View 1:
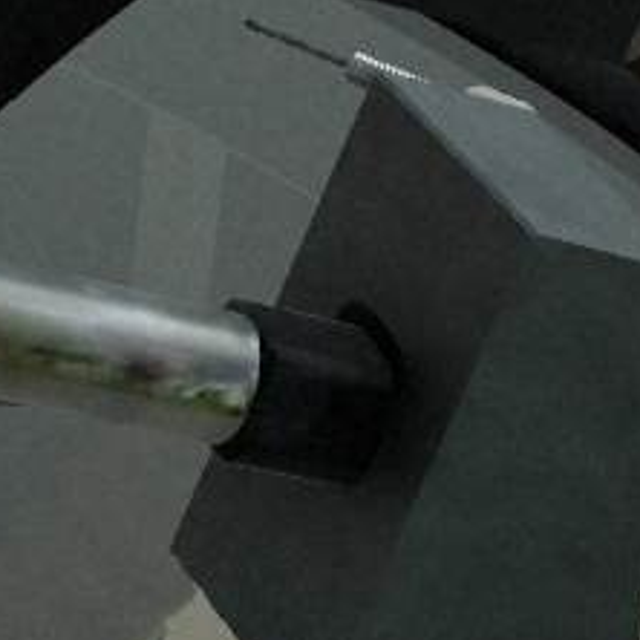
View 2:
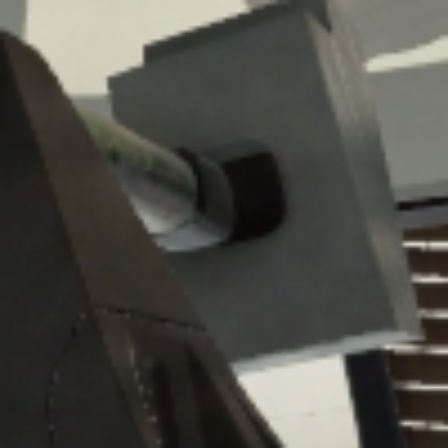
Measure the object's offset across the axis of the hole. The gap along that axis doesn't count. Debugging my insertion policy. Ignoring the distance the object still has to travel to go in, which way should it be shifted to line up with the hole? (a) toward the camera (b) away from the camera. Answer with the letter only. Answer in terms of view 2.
a

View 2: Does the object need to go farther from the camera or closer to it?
Closer to the camera, by 4 mm.

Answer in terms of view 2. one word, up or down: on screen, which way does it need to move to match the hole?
up

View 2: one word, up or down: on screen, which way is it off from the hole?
down

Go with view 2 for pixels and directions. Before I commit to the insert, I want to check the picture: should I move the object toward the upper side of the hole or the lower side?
Move it toward the upper side in the picture.
